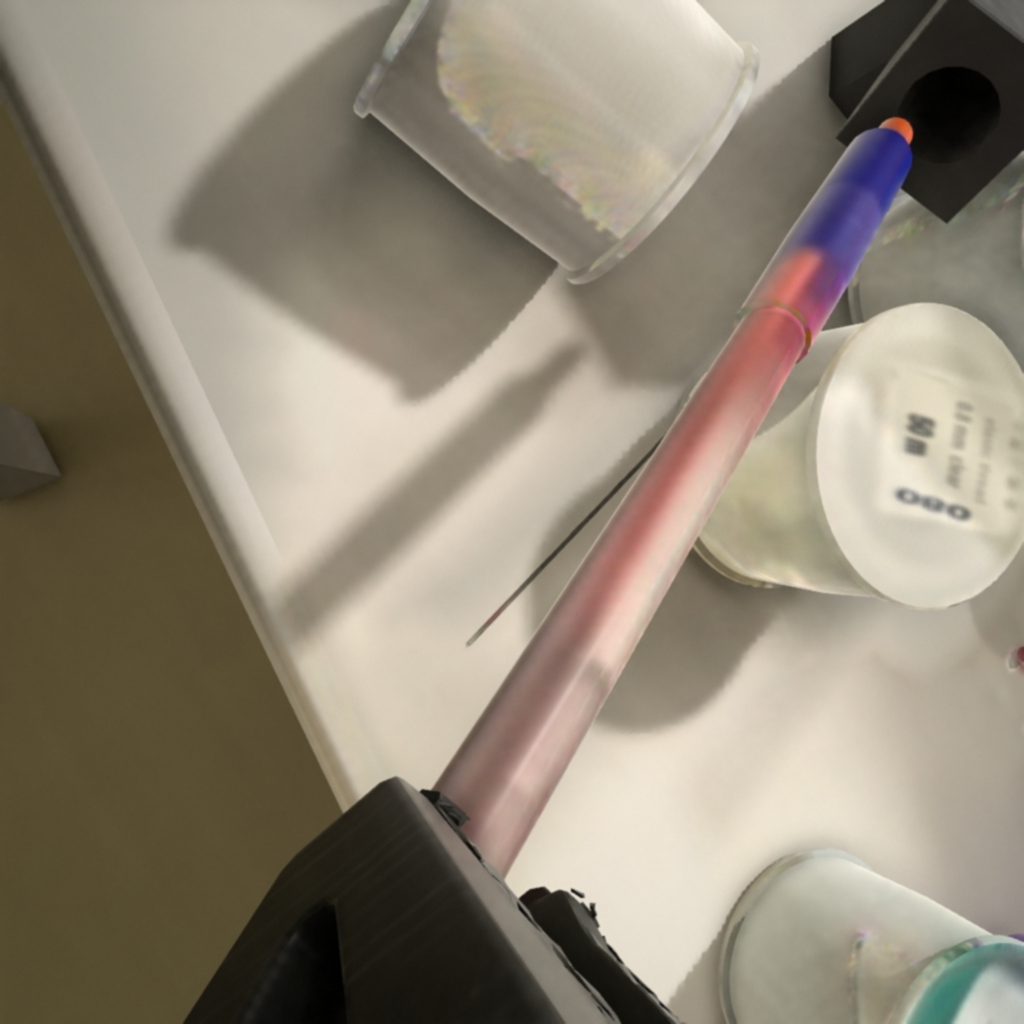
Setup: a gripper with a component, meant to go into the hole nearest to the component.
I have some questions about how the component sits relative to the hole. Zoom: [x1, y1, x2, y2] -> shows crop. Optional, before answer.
[704, 0, 1024, 320]
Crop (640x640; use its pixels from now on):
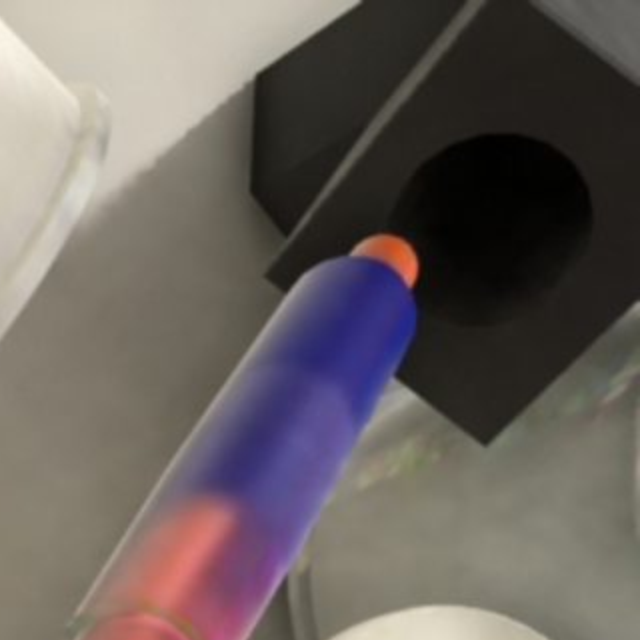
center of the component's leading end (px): (385, 262)
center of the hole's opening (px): (486, 233)
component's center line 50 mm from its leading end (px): (201, 564)
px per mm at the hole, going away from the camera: 13.1
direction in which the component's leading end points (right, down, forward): [0.49, -0.65, 0.58]
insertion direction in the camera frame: [0.50, -0.65, 0.57]
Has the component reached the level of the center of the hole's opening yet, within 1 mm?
no
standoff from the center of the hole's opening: 9.2 mm
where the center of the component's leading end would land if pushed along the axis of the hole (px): (412, 218)
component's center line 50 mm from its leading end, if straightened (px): (196, 569)
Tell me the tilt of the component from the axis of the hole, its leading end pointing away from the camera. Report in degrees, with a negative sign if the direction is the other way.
1
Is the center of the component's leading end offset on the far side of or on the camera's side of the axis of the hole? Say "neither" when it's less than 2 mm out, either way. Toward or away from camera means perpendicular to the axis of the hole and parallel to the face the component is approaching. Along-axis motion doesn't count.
neither
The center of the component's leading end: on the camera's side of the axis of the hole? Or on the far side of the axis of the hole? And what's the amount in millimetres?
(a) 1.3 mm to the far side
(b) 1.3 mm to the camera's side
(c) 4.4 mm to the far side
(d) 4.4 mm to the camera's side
a
